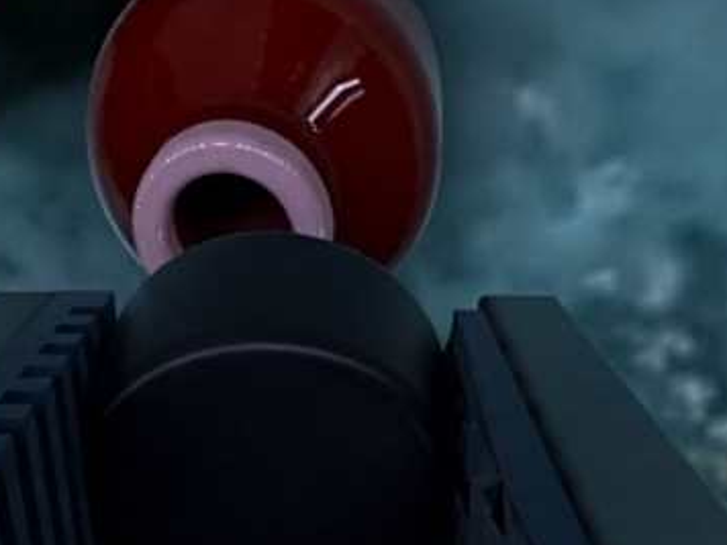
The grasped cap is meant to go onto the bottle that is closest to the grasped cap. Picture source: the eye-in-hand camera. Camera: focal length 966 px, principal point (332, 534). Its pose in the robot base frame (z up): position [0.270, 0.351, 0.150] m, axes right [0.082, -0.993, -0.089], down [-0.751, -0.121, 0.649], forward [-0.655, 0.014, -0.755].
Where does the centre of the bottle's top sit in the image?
(228, 241)
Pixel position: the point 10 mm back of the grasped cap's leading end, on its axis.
(270, 469)
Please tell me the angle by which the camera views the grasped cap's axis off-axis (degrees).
33°
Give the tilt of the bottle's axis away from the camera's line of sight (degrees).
26°
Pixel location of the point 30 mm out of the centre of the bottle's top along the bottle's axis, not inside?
(167, 389)
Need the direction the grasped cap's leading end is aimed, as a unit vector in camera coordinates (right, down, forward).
[0.01, -0.67, 0.75]
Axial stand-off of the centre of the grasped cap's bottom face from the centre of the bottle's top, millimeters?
36 mm
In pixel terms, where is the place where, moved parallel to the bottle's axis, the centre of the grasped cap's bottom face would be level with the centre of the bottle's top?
(322, 207)
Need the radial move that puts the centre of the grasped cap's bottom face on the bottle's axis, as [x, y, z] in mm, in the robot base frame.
[-5.0, 10.0, 0.0]
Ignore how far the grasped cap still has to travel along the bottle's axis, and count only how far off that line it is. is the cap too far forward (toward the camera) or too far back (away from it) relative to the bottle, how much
too far forward, 7 mm
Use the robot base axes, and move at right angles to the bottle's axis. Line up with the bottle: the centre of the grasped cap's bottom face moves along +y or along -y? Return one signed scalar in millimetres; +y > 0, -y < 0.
10
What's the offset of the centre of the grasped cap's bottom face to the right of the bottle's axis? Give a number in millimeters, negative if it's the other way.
8
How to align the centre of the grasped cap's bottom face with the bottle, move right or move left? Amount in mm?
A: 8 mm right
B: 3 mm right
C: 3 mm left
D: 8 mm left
D
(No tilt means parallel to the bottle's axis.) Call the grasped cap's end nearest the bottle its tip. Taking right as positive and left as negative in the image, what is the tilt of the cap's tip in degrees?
-5°
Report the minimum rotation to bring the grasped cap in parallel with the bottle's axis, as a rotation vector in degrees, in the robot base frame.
[-5, 1, 0]
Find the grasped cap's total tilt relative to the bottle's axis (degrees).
5°
